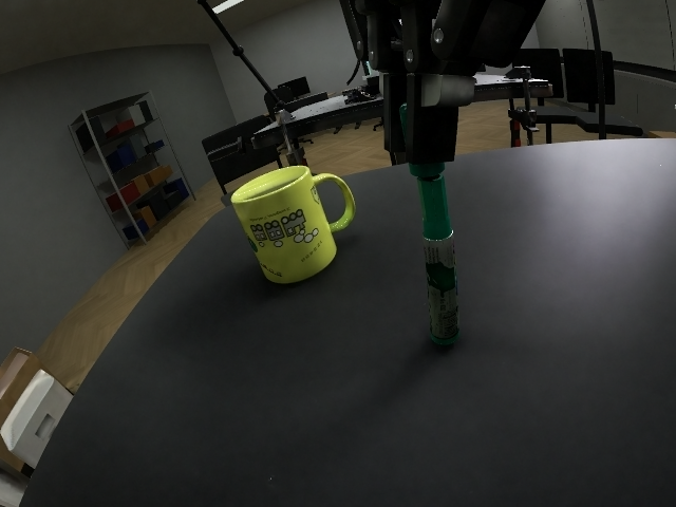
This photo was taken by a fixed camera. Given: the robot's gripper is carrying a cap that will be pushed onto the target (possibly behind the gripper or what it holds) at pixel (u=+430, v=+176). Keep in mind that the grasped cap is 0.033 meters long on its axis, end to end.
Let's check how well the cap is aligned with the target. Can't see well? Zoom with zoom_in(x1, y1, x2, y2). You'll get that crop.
zoom_in(370, 110, 480, 220)
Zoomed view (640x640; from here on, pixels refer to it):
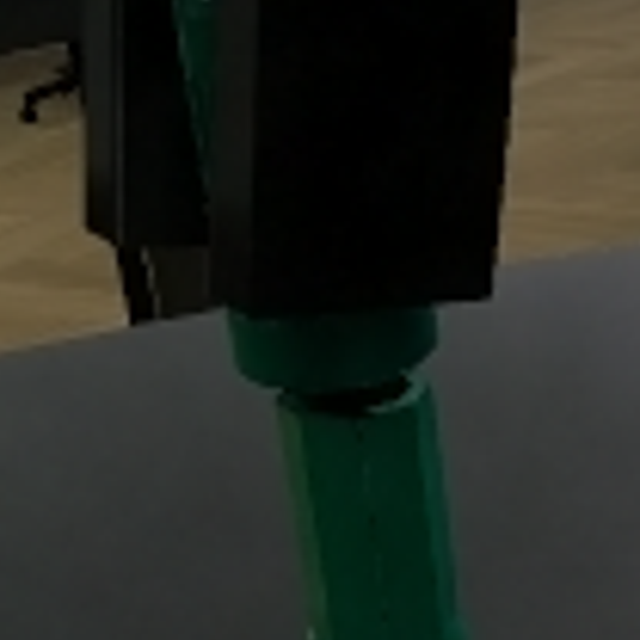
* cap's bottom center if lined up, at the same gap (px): [347, 350]
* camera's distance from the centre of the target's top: 14.6 cm
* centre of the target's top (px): [353, 389]
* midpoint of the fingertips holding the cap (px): [270, 259]
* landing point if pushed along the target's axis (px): [340, 385]
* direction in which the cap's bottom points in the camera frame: [0.29, 0.75, 0.59]
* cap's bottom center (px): [334, 346]

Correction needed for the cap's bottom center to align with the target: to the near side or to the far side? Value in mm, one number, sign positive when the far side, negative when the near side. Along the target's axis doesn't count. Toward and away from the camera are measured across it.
-1

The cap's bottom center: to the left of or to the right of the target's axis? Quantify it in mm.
left, 1 mm

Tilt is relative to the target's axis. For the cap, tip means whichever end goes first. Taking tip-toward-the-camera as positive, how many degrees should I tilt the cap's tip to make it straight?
5.3 degrees

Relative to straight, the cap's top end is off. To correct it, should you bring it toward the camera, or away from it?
away
